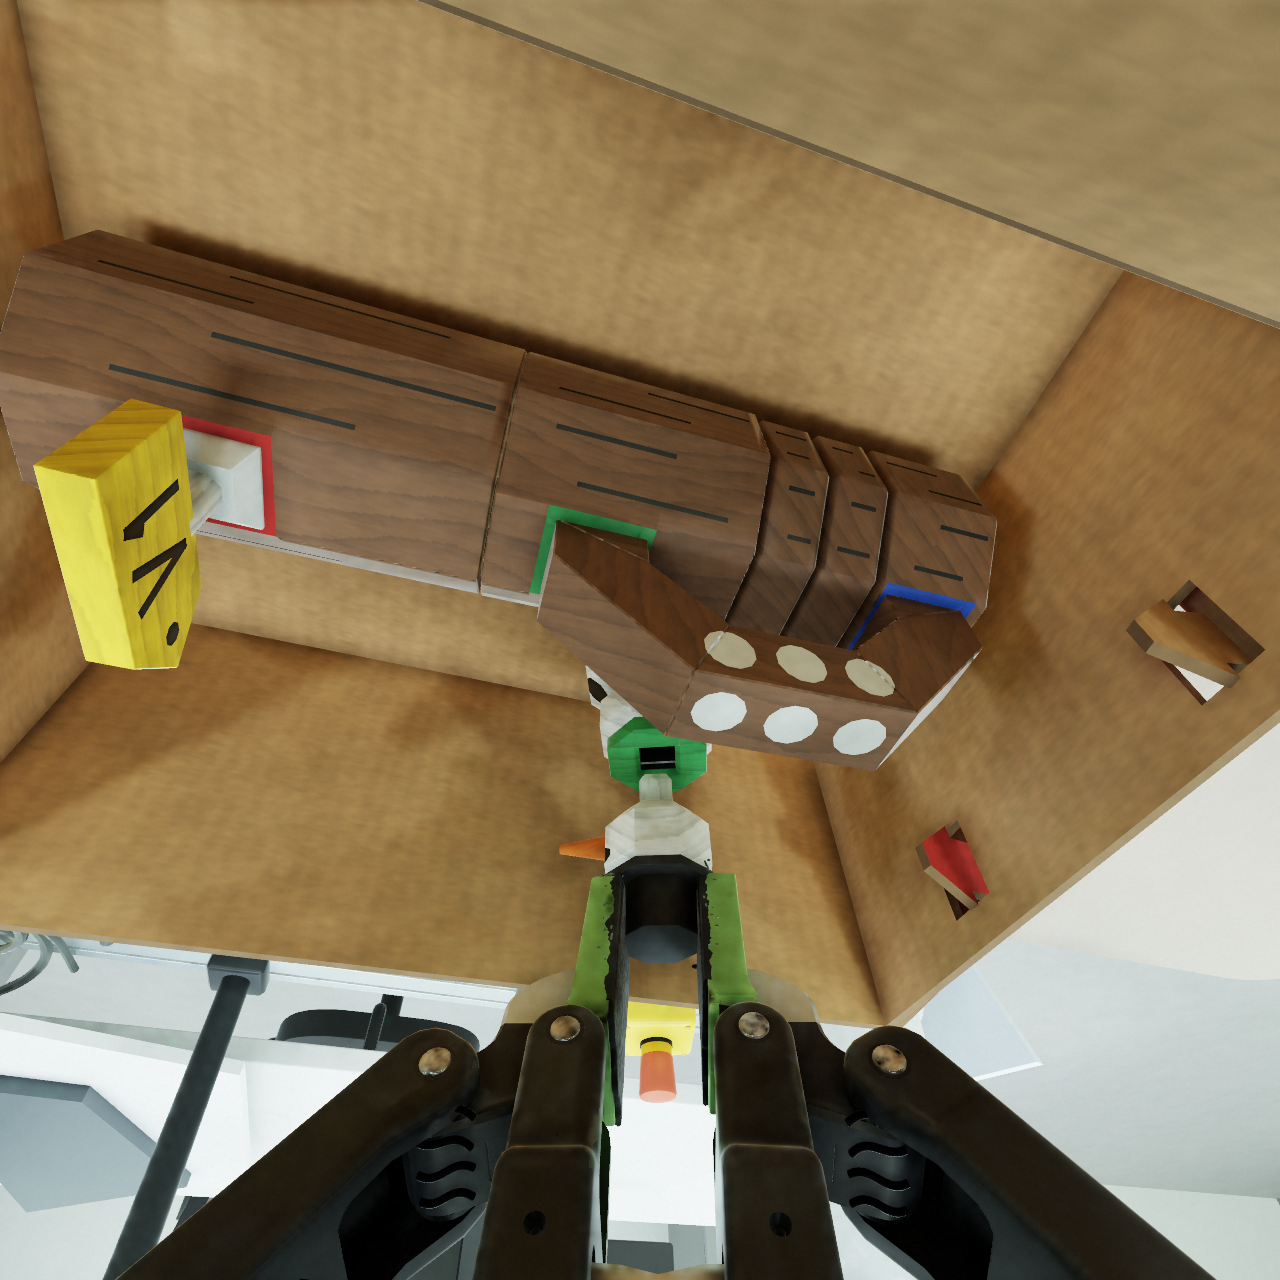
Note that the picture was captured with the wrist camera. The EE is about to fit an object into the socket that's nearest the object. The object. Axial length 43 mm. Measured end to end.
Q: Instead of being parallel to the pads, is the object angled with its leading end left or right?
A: Left
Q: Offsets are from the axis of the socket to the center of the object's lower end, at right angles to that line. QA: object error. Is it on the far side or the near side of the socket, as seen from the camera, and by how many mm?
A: Far side, 4 mm
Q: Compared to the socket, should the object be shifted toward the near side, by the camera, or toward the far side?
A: Toward the near side, 4 mm.
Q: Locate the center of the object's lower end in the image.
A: [655, 779]
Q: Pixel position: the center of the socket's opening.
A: [657, 761]
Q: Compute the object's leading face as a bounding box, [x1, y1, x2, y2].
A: [641, 771, 668, 788]
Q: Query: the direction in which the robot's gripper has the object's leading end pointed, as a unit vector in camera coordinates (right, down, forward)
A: [-0.01, -0.65, 0.76]
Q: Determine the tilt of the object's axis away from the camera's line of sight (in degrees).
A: 52°
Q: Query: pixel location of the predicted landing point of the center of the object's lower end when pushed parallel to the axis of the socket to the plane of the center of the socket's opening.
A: [655, 771]
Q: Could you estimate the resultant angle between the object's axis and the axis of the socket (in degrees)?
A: 1°
